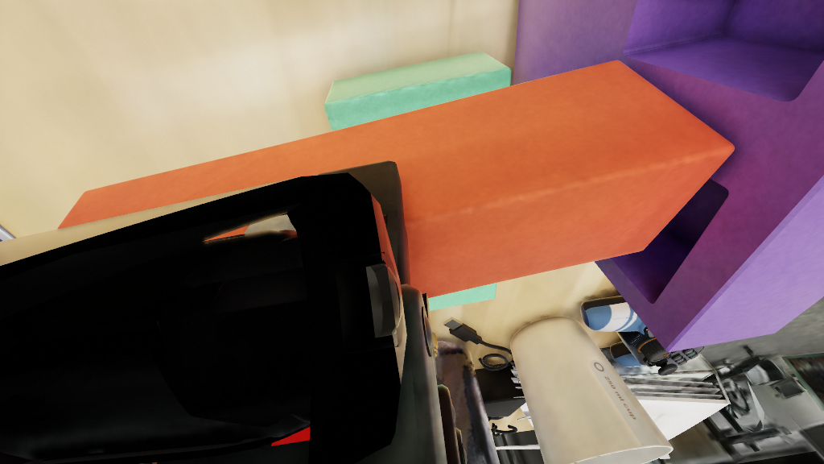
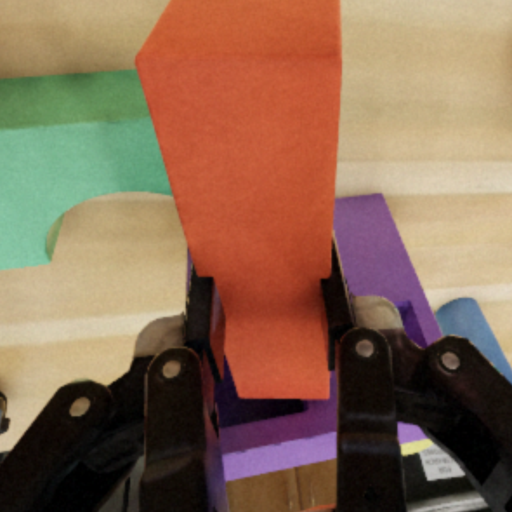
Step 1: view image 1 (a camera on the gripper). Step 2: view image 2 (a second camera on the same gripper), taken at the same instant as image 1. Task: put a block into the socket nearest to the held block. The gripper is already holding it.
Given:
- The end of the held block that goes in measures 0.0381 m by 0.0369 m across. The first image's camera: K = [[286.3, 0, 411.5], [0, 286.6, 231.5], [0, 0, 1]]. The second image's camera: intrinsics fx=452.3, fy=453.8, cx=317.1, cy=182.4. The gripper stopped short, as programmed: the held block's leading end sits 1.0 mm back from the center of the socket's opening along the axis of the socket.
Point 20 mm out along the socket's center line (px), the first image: x=560, y=221
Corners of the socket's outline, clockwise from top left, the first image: x=604, y=116, x=733, y=190, x=652, y=305, x=575, y=218
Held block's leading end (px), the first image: x=632, y=158
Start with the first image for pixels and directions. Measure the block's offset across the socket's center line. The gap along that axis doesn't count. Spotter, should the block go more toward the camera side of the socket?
No
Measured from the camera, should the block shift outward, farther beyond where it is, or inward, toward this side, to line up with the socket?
Outward
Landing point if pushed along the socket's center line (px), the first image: x=636, y=158
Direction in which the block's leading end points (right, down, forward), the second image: [0.00, 0.71, 0.70]
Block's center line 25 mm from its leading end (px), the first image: x=542, y=180
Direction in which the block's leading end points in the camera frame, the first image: [0.97, -0.23, -0.03]
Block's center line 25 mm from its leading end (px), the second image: x=284, y=324
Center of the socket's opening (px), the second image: x=254, y=369
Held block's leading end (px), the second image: x=287, y=353
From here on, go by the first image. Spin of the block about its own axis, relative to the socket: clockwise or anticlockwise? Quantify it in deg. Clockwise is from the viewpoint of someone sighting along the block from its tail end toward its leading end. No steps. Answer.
Clockwise, 12°
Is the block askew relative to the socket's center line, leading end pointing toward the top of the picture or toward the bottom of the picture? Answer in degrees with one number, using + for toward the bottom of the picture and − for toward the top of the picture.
-2
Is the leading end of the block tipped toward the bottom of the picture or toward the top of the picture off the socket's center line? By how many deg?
Up, 2°
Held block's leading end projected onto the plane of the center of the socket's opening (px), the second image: x=287, y=354
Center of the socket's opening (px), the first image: x=627, y=208
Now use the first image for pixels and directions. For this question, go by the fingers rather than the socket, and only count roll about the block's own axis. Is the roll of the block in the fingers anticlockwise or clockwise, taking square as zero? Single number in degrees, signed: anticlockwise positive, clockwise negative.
-8
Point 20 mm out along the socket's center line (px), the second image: x=250, y=346
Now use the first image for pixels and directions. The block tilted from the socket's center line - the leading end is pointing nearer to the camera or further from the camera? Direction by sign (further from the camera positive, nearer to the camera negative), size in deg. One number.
0
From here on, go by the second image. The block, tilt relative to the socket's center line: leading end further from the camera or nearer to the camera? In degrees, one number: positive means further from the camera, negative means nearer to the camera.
1
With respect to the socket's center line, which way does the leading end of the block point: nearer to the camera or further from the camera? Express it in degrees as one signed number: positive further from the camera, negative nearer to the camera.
1
